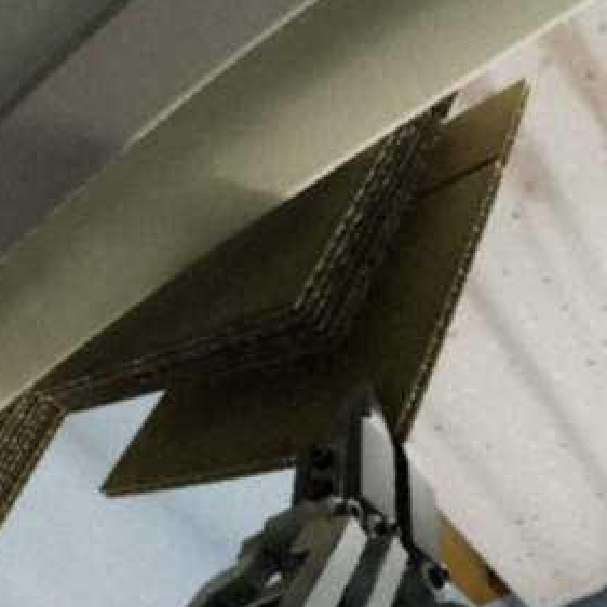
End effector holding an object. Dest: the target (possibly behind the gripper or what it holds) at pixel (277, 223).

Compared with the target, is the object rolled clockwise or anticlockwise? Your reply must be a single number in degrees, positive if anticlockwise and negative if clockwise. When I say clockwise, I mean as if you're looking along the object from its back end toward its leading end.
-0.2
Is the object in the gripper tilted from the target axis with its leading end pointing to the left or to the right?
left
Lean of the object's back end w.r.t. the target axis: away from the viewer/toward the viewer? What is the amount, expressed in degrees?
toward, 4.2 deg
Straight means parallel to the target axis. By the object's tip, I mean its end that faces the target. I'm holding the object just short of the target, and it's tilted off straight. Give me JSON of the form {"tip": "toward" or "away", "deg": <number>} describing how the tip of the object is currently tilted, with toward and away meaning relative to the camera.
{"tip": "away", "deg": 4.2}
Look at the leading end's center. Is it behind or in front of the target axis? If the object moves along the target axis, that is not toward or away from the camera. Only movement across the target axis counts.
in front
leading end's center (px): (320, 273)
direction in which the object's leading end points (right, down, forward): [-0.64, -0.69, -0.33]
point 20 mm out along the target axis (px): (303, 254)
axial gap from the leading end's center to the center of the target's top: 20.3 mm
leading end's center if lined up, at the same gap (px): (303, 254)
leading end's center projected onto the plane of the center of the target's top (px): (292, 239)
